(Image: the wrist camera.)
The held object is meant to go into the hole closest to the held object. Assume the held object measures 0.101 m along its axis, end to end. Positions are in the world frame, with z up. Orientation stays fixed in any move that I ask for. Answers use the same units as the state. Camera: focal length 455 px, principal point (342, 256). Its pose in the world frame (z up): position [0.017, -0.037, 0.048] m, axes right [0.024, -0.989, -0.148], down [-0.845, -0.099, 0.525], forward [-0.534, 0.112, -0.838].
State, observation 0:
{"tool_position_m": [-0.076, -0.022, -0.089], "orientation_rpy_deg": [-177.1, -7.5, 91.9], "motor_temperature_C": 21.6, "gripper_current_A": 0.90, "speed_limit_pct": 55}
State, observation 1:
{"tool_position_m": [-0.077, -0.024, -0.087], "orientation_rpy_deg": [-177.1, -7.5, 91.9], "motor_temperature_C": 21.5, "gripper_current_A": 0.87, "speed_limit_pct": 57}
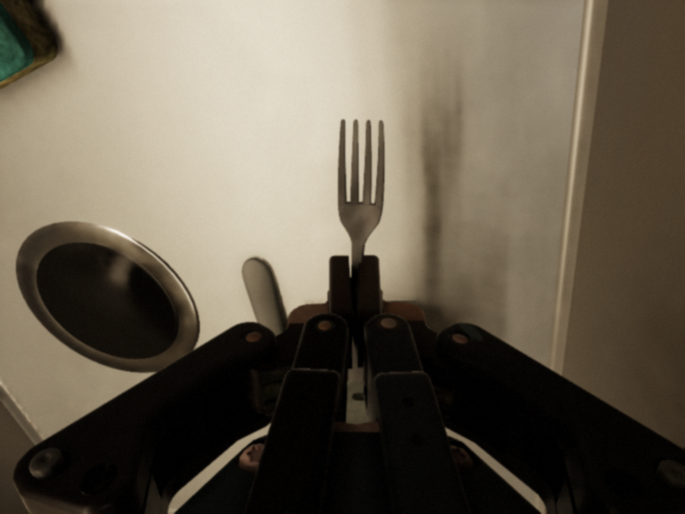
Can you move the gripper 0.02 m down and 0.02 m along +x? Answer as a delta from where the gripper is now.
[0.020, 0.000, -0.020]
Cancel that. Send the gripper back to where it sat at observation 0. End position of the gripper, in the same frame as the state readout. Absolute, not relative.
[-0.076, -0.022, -0.089]
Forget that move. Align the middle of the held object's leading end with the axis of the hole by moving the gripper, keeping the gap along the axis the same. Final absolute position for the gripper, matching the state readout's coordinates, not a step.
[-0.077, -0.024, -0.090]
